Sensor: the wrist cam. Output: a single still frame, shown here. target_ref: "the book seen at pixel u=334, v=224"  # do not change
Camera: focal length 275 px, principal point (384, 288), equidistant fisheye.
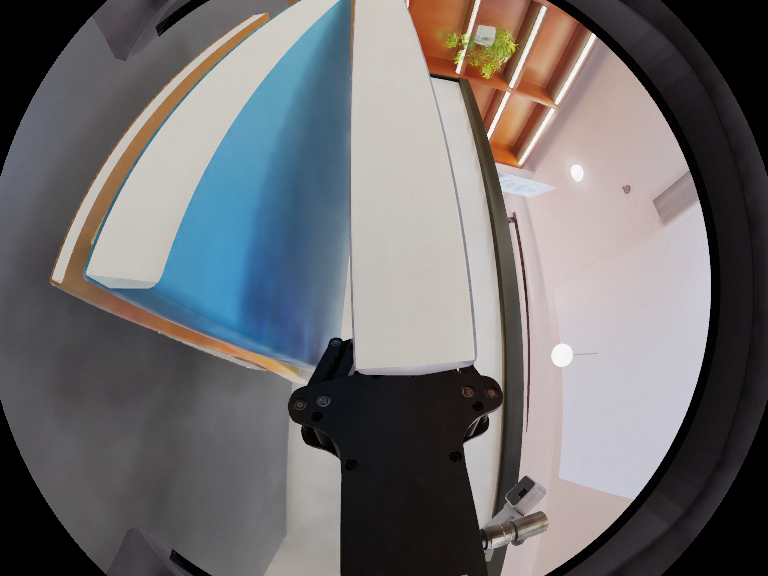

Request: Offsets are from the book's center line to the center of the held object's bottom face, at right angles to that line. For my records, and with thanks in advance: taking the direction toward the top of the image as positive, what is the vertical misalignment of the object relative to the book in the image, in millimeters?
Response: +8.3 mm

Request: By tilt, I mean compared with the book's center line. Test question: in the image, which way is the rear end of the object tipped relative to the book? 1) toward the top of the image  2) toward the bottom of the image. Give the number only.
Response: 1
